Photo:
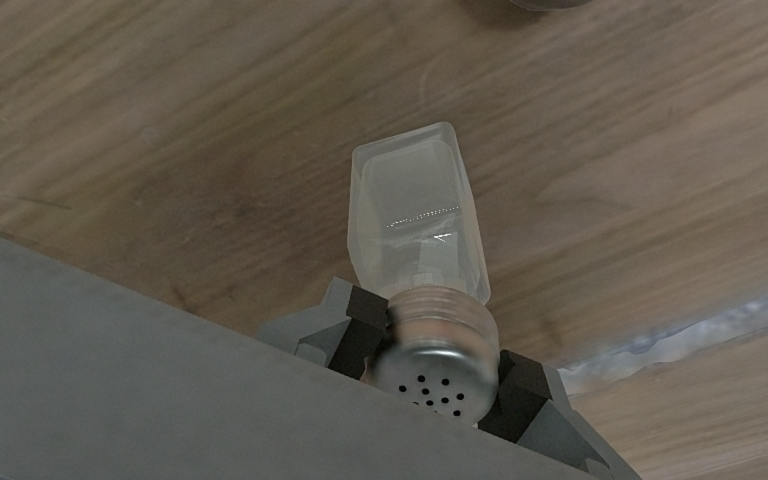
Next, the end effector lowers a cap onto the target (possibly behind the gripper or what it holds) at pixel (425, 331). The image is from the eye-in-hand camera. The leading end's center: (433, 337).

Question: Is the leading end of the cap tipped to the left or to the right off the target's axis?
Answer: right

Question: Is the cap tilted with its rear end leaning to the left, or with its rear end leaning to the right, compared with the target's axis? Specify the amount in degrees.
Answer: 6° left

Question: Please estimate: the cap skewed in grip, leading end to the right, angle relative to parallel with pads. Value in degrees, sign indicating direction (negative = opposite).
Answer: 0

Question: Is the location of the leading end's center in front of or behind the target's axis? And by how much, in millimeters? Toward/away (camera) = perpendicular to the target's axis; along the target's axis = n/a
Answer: 0 mm

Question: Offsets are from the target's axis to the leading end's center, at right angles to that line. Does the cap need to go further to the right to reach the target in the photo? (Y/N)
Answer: N

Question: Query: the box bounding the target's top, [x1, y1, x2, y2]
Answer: [367, 284, 482, 373]

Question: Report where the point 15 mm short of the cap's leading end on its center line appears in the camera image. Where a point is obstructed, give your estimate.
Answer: (431, 379)

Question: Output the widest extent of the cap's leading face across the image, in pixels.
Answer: 127

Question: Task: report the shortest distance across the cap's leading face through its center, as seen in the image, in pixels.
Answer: 97

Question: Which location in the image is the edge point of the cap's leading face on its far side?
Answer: (437, 383)

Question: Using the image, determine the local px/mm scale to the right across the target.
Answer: 3.8

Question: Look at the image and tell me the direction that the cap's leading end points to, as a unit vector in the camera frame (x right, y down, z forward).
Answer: [0.11, -0.52, 0.85]

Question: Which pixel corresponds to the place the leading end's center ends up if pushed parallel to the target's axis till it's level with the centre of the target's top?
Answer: (433, 332)

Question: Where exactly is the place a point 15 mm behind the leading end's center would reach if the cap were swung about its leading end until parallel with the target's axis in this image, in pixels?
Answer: (437, 379)
